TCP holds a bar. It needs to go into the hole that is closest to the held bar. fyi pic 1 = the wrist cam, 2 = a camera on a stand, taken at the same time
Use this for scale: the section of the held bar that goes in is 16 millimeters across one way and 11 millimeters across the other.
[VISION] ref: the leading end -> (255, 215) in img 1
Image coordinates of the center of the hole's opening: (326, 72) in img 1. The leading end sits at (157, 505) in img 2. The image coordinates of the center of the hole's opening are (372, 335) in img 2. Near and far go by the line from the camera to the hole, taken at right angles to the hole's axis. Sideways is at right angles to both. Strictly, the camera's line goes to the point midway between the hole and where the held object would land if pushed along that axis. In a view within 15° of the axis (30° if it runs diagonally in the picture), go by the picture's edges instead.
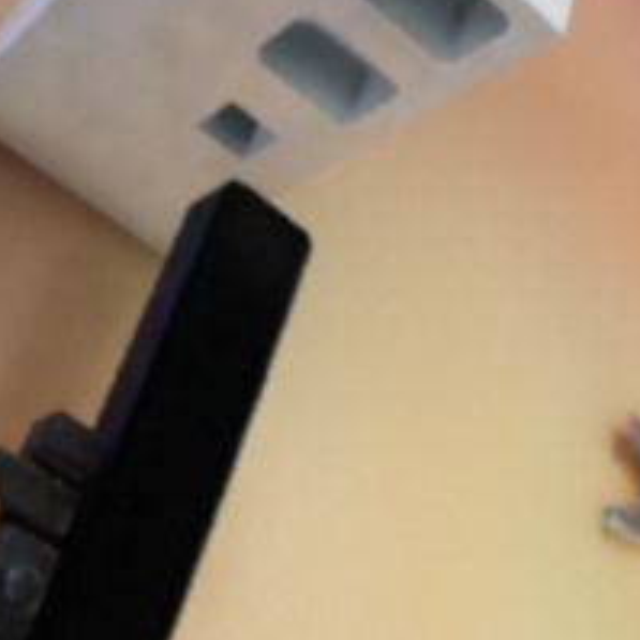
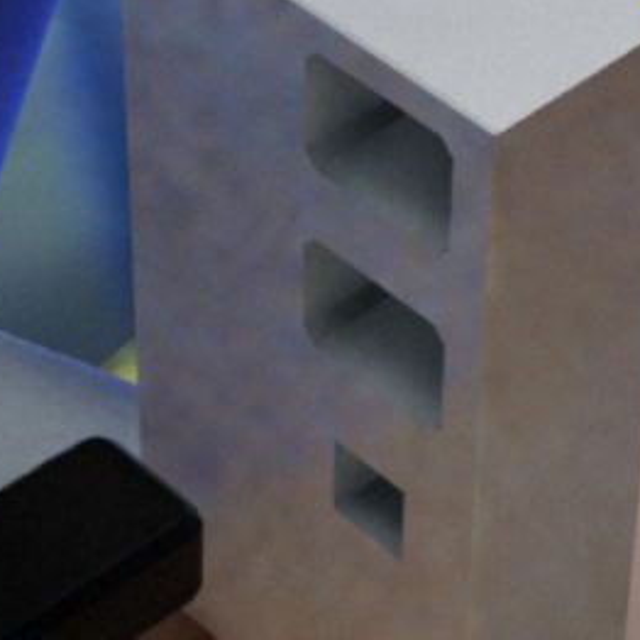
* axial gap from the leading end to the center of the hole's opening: 27.0 mm
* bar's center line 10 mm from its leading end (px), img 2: (72, 560)
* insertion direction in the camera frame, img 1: [0.35, -0.82, 0.46]
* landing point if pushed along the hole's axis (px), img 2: (369, 363)
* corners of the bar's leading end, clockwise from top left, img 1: (191, 198), (238, 169), (320, 233), (271, 259)
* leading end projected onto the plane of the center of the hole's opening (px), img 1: (308, 82)
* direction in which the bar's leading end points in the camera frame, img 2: [0.70, -0.41, 0.59]
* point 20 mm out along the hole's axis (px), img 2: (216, 439)
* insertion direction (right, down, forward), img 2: [0.70, -0.43, 0.58]

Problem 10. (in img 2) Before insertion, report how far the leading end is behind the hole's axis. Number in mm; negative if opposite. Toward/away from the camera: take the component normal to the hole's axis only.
3.5

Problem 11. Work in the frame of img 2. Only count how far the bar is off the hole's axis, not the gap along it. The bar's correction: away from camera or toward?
Toward the camera.
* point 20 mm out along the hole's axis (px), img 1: (289, 169)

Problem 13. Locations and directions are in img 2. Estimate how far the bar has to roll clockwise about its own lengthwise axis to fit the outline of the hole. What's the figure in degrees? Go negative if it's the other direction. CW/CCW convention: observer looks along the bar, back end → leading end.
-1

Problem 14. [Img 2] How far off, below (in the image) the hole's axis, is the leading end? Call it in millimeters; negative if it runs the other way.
2.1
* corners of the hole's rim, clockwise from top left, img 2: (303, 230), (445, 333), (440, 440), (303, 337)

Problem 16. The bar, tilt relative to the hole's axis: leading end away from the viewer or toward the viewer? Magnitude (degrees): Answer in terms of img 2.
1° away

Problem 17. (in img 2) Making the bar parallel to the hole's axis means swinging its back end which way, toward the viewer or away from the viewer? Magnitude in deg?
1° away
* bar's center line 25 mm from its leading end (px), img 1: (198, 361)

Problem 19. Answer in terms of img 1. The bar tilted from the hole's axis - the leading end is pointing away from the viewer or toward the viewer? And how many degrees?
1° away
